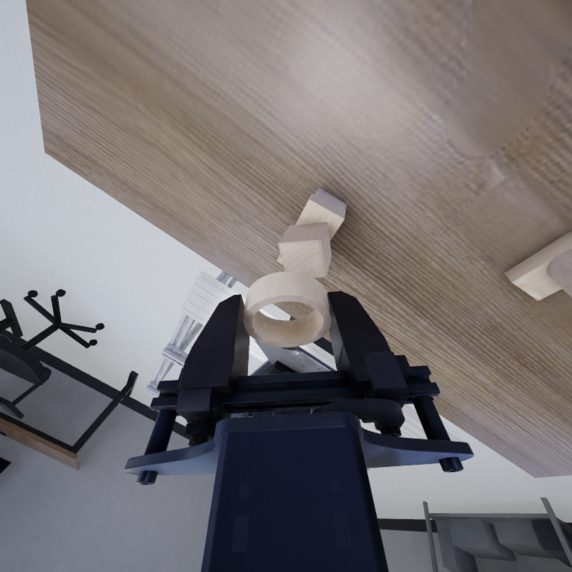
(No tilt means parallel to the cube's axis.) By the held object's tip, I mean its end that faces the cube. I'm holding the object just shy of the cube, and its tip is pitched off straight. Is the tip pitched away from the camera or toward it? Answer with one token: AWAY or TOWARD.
TOWARD
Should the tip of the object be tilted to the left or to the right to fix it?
The tip should be tilted to the right.
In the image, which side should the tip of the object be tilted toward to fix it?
Right
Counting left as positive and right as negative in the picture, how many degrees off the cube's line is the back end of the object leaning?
-18°
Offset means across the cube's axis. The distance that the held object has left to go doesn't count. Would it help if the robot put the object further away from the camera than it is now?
Yes
